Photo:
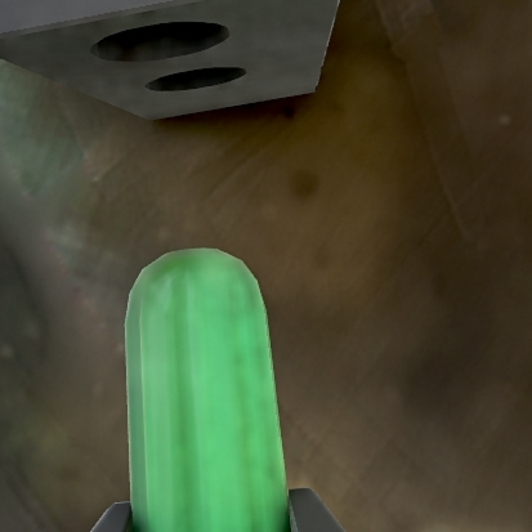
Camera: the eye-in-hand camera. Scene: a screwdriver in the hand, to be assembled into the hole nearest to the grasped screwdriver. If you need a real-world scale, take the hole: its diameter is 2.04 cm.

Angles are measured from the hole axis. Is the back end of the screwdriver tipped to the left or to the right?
left
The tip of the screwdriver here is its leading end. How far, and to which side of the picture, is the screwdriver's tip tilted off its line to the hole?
4.2° to the right
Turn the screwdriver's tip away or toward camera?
toward
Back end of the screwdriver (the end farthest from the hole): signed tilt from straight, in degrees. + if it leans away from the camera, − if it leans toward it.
-14.7°
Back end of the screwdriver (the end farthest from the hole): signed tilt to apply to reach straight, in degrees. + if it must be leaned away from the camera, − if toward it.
14.7°
